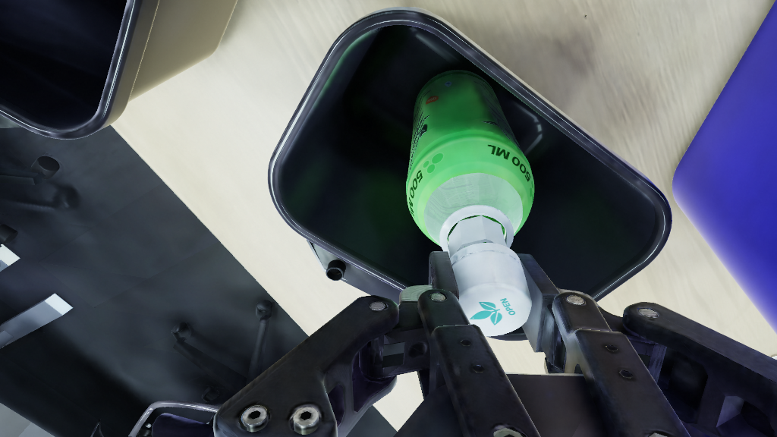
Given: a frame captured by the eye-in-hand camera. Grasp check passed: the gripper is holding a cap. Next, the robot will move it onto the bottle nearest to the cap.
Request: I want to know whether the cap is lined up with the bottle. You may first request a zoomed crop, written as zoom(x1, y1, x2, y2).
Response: zoom(410, 190, 550, 330)
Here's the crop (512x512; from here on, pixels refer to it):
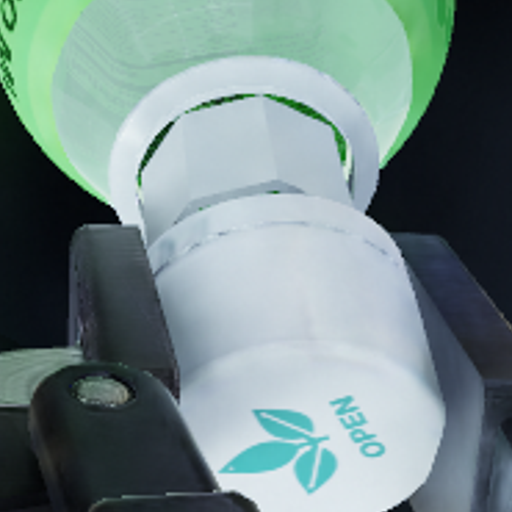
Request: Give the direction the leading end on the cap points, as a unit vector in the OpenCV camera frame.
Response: [0.04, -0.62, 0.78]
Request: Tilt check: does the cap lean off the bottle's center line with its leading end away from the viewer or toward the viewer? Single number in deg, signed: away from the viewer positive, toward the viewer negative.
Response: -7.2
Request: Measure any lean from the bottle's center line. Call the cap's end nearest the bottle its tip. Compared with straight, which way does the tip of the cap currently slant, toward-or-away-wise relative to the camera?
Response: Toward the camera
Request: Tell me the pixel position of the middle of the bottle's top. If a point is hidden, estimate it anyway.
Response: (258, 271)
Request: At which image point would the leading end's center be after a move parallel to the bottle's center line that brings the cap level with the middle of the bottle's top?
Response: (259, 270)
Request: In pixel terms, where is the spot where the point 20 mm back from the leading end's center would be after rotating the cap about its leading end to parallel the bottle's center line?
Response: (285, 425)
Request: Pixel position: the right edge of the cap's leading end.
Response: (405, 272)
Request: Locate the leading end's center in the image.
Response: (263, 293)
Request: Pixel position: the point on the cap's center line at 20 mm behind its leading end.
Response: (292, 442)
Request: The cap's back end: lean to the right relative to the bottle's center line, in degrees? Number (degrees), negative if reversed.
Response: 1.1
